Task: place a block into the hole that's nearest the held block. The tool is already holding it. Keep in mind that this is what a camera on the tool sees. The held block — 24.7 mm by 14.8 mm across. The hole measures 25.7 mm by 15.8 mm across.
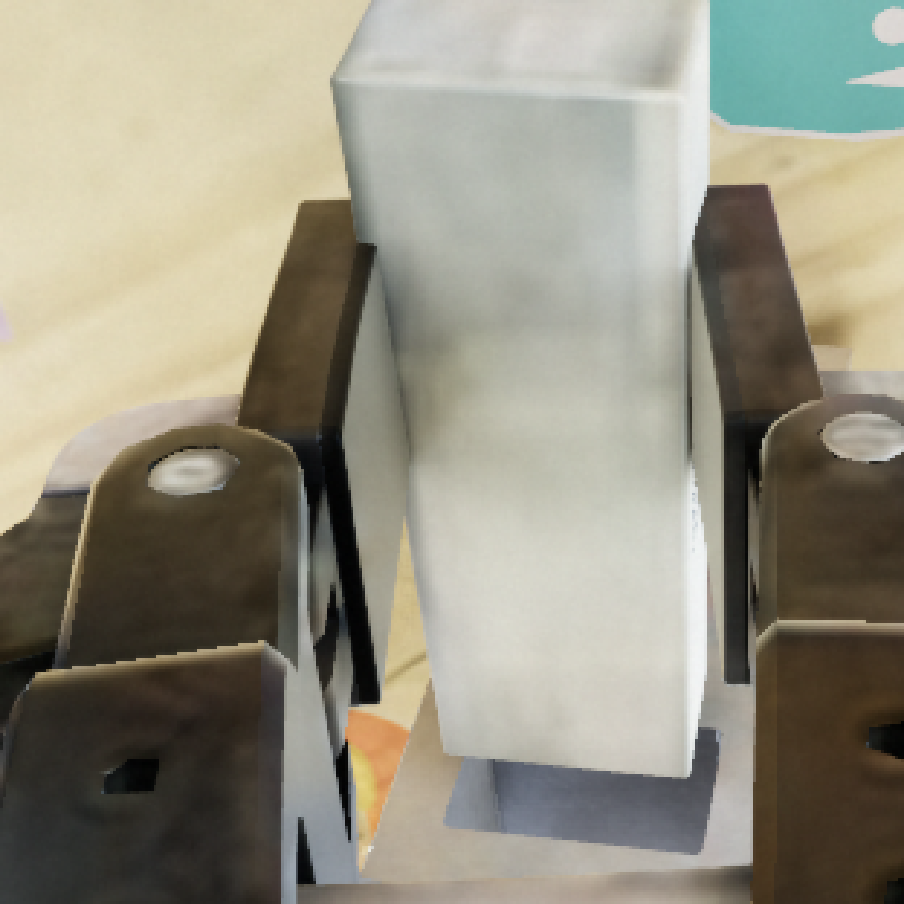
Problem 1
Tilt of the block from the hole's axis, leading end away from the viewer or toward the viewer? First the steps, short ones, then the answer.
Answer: If it were straight, the block would be seen about 42° from end-on
It's seen about 39° from end-on
Its rear end leans 42 - 39 = 3° toward the viewer, so its leading end points away from the viewer
Final answer: away

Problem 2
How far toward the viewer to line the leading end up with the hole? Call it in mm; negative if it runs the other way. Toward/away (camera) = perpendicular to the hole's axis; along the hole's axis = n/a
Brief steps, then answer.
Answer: Leading end at [578, 710], hole at [586, 777]
Gap along the axis ≈ 3.1 mm
Pushed straight in, it lands at [580, 730]
Its miss has a component of 46.9 px away from the viewer
Scale that way ≈ 7.63 px/mm
Offset = 46.9 / 7.63 = 6.1 mm
Final answer: +6.1

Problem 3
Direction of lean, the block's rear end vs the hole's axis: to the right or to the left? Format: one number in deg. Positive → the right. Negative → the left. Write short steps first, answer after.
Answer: Leading end at [578, 710]
50 mm back along its center line: [547, 318]
If it were straight, that would be at [536, 304]
The difference has a component of 9.3 px to the right
At about 12.36 px/mm, that's 9.3 / 12.36 = 0.8 mm
Its rear end leans asin(0.8 / 50) = 1° that way, so its leading end points to the left
Final answer: +1

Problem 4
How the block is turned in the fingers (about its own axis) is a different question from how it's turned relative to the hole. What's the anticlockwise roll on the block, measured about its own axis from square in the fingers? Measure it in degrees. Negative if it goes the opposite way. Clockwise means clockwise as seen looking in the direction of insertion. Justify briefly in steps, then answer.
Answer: Across its leading end, its midline runs from [459, 699] to [698, 722]
Square in the fingers, that would run from [456, 717] to [699, 703]
So it's rolled about 11° clockwise
Final answer: -11

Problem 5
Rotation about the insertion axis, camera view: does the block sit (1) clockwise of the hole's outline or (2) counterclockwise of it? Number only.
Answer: 2

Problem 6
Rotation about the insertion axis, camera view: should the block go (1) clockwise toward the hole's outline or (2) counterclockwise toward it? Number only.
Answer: 1

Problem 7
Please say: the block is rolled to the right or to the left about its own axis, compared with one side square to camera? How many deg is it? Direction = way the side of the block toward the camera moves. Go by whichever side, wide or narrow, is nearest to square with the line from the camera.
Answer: left, 13 degrees

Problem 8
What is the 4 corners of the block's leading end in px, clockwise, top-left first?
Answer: [474, 645], [707, 666], [689, 781], [442, 757]

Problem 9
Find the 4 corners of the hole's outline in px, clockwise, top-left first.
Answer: [479, 705], [724, 729], [702, 855], [441, 826]

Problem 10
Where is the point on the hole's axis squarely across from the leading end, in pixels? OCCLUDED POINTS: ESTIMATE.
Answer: [584, 757]
